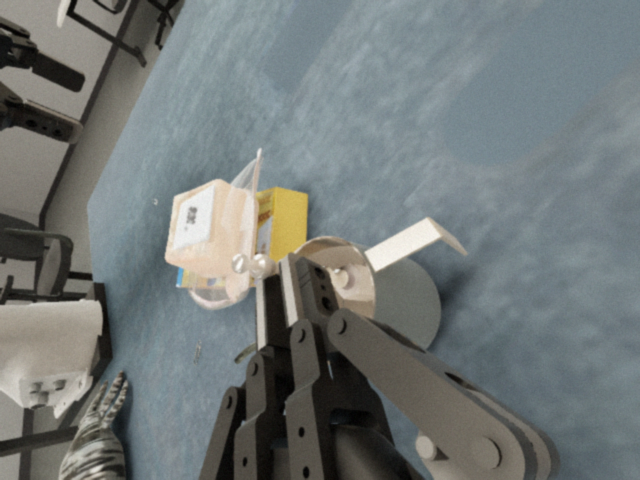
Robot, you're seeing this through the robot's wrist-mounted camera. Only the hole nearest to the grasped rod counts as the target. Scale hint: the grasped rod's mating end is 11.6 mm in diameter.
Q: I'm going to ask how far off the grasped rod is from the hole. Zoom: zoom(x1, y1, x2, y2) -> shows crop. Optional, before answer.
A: zoom(290, 240, 390, 340)
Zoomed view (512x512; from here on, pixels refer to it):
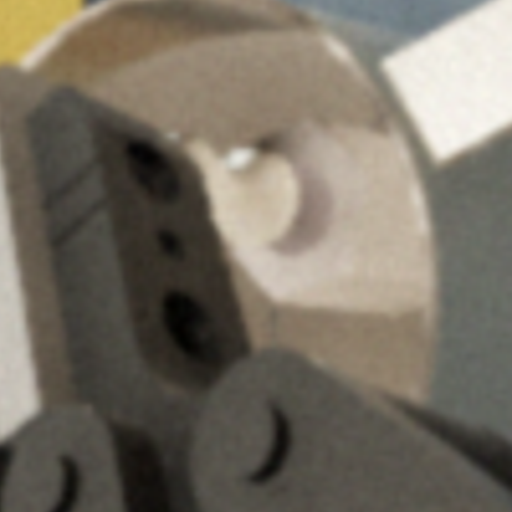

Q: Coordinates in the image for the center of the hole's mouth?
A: [292, 208]

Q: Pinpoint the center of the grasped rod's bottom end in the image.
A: [261, 197]

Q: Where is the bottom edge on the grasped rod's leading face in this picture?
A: [253, 245]

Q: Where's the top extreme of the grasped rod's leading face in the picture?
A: [269, 150]

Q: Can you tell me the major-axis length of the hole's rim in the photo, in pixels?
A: 97

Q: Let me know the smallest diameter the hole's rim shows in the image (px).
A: 79

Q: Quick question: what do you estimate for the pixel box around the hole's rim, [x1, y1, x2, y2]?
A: [253, 160, 333, 256]

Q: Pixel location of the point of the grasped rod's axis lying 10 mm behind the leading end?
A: [214, 190]

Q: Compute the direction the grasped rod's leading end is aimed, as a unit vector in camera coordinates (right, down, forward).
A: [0.61, 0.18, 0.77]

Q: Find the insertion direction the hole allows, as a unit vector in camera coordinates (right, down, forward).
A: [0.62, 0.21, 0.75]

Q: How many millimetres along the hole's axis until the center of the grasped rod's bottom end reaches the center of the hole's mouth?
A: 12.9 mm

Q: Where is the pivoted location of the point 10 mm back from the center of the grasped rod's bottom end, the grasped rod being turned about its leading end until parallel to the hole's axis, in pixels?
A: [212, 188]

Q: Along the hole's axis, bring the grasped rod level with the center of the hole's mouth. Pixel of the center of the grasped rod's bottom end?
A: [319, 208]

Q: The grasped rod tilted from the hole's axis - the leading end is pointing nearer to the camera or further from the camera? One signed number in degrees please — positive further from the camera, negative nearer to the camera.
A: 2

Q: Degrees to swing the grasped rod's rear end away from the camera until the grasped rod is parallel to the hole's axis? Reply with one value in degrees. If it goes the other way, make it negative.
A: 2

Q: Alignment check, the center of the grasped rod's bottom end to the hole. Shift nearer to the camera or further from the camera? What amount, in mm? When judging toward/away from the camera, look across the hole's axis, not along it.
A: 4.1 mm further

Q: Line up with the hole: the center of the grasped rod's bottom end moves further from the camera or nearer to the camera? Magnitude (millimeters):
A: 4.1 mm further

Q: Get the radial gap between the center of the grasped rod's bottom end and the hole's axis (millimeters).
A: 4.1
